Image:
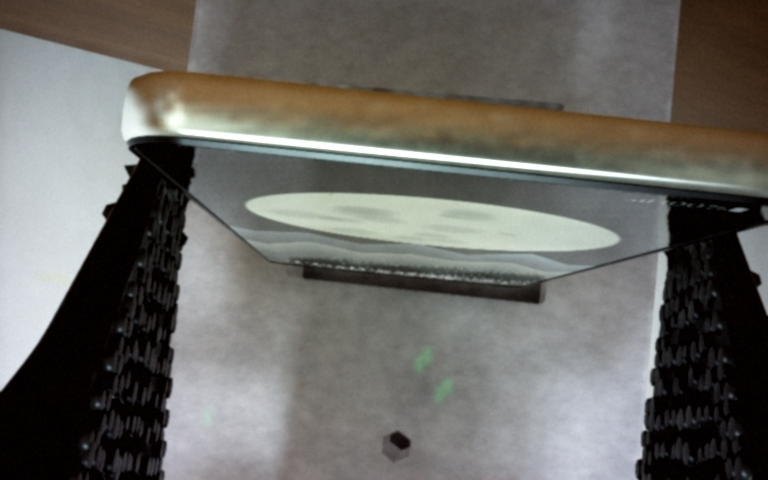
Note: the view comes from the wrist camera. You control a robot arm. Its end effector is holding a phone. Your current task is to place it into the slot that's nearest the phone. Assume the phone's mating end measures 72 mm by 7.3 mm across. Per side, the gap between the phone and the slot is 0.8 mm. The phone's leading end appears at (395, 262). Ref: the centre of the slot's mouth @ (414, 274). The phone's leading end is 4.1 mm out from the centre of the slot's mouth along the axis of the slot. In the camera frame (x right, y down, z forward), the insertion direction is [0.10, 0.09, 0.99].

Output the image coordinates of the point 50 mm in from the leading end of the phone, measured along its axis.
(406, 246)
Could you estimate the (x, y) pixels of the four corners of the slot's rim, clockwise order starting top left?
(289, 245), (547, 272), (544, 304), (285, 276)
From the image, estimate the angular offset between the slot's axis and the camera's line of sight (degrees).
5.0 degrees
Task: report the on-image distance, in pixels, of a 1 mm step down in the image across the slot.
3.5
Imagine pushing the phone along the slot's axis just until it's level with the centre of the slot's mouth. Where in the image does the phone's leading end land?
(396, 263)
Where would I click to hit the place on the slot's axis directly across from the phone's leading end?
(413, 273)
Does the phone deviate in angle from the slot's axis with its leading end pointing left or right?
left
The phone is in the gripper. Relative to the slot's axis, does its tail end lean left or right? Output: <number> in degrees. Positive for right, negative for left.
8.0
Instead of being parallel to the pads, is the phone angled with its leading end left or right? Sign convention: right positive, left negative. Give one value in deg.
-0.9
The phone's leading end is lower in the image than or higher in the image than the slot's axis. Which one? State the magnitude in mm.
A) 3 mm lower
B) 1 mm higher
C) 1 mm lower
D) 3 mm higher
D
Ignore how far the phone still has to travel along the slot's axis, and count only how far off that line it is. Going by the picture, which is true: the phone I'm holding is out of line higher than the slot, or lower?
higher
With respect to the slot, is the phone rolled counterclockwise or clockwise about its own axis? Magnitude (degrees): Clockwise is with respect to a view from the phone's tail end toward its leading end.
counterclockwise, 0.8 degrees
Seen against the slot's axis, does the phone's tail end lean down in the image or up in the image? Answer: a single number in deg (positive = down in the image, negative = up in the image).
-0.6
